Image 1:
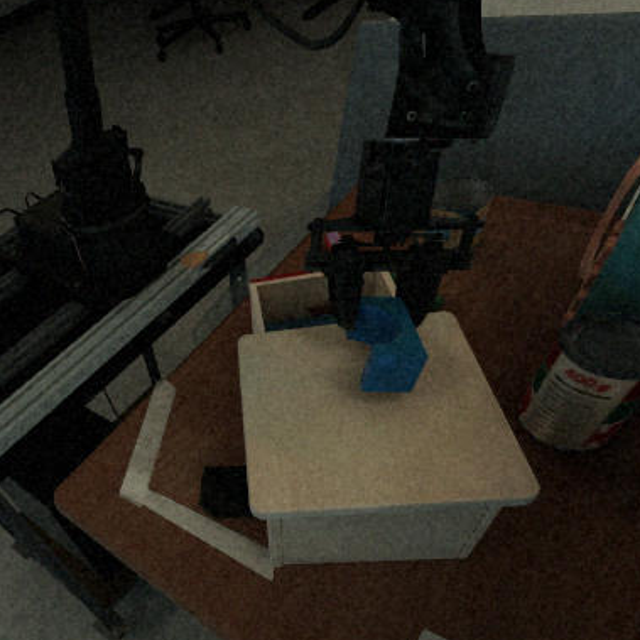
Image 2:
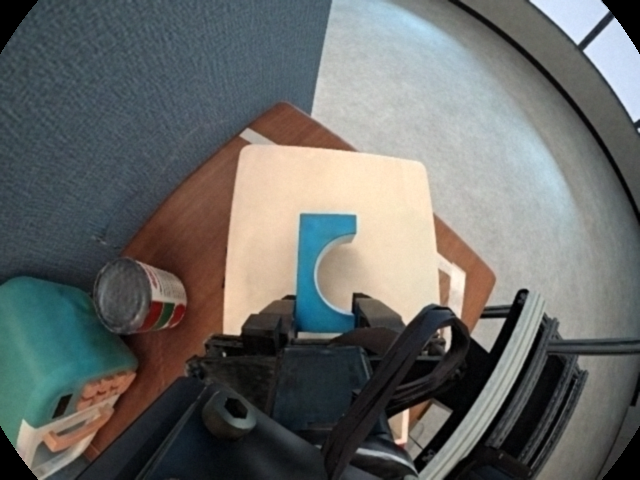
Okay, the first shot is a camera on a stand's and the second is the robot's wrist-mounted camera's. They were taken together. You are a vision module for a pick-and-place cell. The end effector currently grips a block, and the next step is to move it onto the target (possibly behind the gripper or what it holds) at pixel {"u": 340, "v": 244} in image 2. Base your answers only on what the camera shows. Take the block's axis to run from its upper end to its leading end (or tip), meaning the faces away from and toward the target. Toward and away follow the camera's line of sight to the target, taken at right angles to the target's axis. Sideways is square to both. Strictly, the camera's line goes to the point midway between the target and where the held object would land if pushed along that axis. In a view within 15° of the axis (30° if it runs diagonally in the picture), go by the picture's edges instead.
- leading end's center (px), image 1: (375, 360)
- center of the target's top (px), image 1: (362, 400)
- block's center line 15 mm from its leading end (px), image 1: (382, 341)
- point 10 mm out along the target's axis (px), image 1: (364, 389)
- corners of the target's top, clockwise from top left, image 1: (237, 334), (454, 308), (545, 496), (250, 513)
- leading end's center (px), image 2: (327, 275)
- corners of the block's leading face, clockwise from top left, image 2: (304, 226), (351, 227), (349, 325), (301, 324)
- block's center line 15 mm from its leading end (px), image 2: (326, 274)
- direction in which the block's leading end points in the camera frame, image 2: [0.03, 0.19, 0.98]
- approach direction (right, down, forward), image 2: [-0.14, 0.25, 0.96]
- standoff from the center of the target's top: 11.6 mm
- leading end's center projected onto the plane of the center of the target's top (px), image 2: (324, 277)
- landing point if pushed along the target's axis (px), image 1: (373, 372)
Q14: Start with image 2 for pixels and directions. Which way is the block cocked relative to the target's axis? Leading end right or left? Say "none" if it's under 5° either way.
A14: right
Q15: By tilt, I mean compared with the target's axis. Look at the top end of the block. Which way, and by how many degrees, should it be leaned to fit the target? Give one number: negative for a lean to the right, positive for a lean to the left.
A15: -9.7°
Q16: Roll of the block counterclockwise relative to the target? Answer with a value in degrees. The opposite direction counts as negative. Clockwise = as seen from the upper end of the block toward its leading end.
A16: -0.8
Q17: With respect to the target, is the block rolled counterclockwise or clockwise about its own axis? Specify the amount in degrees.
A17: 0.8° clockwise
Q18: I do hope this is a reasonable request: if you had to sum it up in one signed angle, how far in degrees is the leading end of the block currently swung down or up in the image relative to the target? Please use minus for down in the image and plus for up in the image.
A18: +4.1°
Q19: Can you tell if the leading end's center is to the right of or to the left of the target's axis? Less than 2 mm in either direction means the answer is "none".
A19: left
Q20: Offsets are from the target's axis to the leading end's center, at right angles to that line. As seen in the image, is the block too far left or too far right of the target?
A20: Too far left
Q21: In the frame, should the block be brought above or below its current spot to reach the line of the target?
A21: Above
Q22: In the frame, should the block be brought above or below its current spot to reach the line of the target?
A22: Above
